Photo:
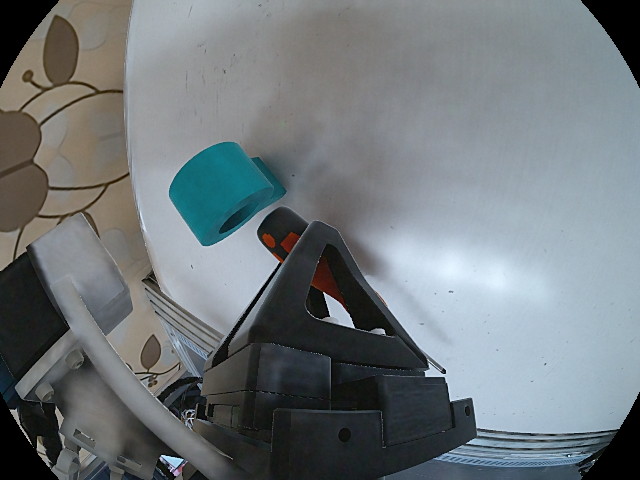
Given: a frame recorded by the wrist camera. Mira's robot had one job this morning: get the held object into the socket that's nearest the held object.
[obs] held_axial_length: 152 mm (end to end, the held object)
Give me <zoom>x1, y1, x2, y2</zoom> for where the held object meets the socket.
<zoom>210, 140, 370, 300</zoom>
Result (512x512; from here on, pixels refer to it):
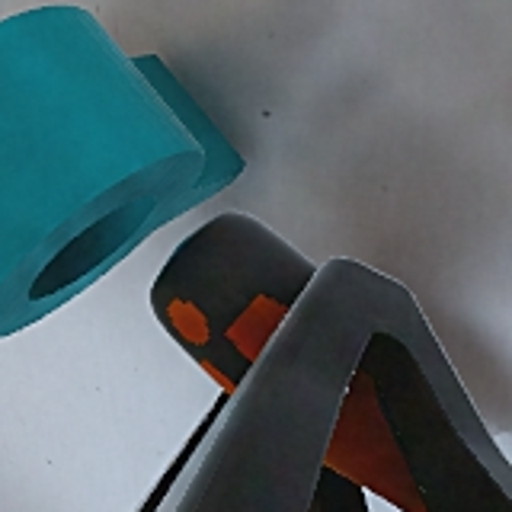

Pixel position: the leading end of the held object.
(182, 246)

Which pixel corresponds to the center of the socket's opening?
(92, 248)

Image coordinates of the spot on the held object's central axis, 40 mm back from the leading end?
(365, 412)

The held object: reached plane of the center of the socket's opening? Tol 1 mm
no

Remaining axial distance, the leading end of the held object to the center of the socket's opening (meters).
0.0085 m

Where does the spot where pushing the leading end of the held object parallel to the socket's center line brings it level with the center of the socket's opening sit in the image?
(150, 206)

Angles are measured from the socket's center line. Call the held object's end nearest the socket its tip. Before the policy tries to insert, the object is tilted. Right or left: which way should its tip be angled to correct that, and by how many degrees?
Right, 8 degrees

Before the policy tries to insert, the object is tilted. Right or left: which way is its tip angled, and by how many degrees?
Left, 8 degrees

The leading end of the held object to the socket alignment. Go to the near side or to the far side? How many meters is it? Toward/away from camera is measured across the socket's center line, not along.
Unclear from this view: somewhere between 0.0080 m to the near side and 0.0020 m to the far side. I'd look again from closer, or from another side.
